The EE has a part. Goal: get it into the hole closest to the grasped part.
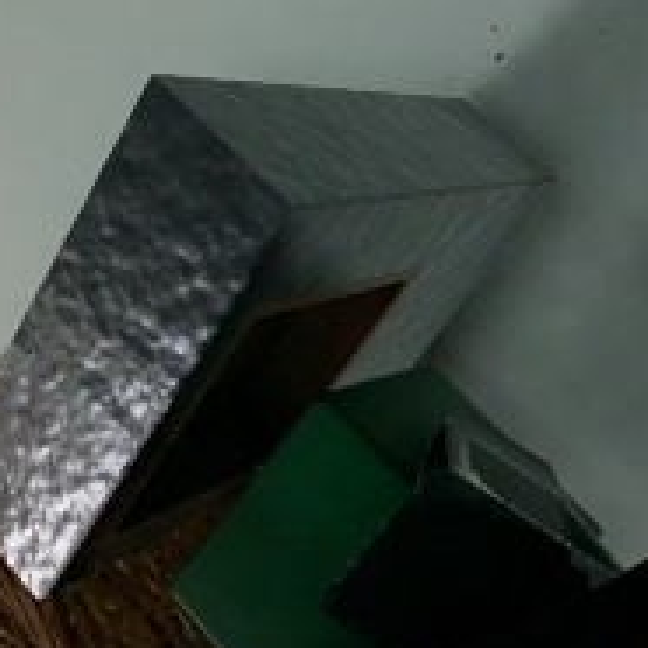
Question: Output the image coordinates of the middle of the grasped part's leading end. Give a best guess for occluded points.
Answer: x=305, y=465
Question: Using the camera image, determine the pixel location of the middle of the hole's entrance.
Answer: x=269, y=399
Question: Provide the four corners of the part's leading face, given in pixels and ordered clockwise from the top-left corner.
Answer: x=319, y=389, x=430, y=359, x=295, y=520, x=160, y=588
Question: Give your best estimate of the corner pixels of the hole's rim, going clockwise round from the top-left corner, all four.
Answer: x=254, y=319, x=410, y=278, x=280, y=456, x=111, y=536
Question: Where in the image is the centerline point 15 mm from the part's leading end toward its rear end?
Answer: x=359, y=521
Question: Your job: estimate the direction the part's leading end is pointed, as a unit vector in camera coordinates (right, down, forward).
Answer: [-0.69, -0.67, 0.26]
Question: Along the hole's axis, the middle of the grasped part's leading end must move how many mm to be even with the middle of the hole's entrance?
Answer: 11.3 mm
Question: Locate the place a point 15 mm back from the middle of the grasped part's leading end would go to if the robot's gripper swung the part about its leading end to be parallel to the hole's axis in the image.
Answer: x=359, y=521
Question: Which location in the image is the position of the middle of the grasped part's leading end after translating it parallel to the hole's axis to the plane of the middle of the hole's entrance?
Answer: x=266, y=424
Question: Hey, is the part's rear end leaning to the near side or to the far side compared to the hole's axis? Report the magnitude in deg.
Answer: 0°
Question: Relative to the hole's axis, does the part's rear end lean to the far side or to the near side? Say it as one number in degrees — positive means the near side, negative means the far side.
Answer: 0
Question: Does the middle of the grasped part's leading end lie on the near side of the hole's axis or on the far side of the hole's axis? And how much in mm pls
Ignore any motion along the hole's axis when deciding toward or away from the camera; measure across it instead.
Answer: Can't tell exactly from this view: probably between 4.0 mm to the far side and 14.0 mm to the far side. A closer look or another angle would help.
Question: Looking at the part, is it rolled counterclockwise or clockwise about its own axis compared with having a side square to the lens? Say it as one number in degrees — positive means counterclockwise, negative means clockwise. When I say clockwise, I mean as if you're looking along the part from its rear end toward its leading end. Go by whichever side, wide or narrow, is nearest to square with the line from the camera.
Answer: 28
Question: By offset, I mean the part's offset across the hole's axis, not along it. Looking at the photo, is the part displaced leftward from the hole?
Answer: Yes
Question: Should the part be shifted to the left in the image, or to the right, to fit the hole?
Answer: It should be shifted to the right.
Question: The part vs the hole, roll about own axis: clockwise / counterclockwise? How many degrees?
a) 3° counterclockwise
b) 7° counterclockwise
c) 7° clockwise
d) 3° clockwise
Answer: c
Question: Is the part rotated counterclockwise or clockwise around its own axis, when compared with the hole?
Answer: Clockwise
